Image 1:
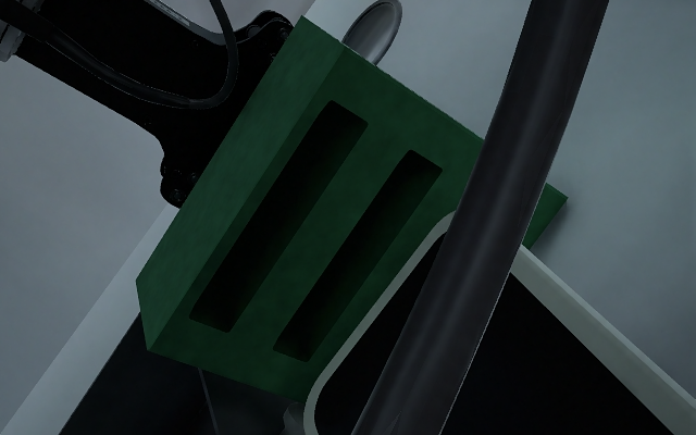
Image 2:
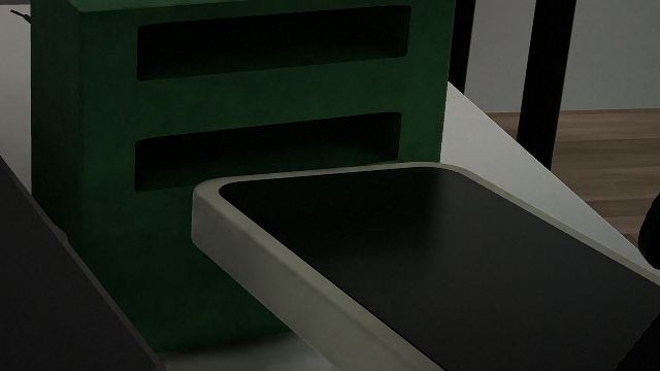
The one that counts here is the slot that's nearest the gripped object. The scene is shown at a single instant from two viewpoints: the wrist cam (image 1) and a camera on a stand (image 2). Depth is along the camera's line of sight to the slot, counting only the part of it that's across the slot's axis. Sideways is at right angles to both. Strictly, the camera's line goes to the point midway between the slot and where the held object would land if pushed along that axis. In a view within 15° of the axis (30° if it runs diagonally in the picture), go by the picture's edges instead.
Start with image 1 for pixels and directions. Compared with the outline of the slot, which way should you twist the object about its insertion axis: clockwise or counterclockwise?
Twist it counterclockwise.
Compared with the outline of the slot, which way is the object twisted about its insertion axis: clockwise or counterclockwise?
It's twisted clockwise.
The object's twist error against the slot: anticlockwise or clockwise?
The twist error is clockwise.
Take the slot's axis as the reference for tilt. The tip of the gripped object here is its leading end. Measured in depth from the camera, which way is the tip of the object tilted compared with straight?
Away from the camera
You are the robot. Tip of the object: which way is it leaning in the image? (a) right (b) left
a
